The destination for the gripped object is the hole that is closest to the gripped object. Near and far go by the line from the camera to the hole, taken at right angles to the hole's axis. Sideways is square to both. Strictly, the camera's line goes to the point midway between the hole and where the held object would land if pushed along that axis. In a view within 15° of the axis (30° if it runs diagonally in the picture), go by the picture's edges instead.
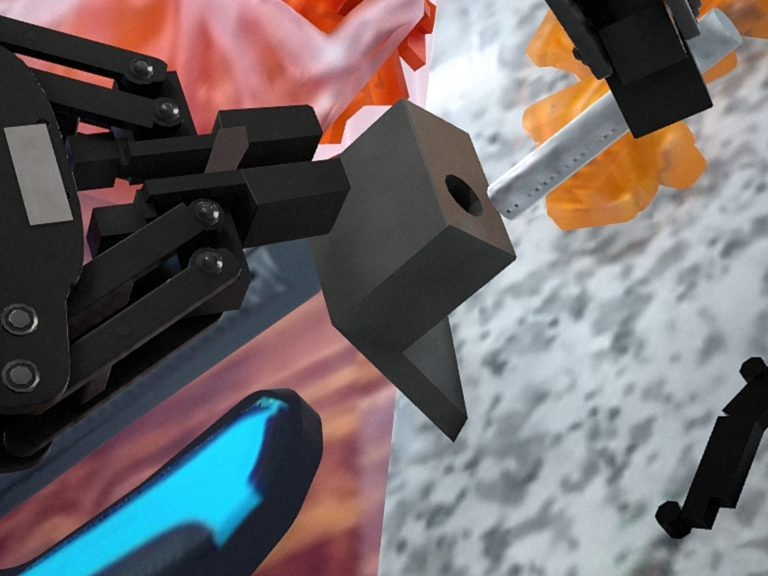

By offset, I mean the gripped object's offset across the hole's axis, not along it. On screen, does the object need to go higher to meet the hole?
Yes

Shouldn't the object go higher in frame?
Yes

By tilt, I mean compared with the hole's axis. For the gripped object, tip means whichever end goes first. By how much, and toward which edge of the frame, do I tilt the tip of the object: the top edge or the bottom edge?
2° toward the bottom edge

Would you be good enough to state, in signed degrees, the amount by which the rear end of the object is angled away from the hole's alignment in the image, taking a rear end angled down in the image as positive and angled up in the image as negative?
+2°
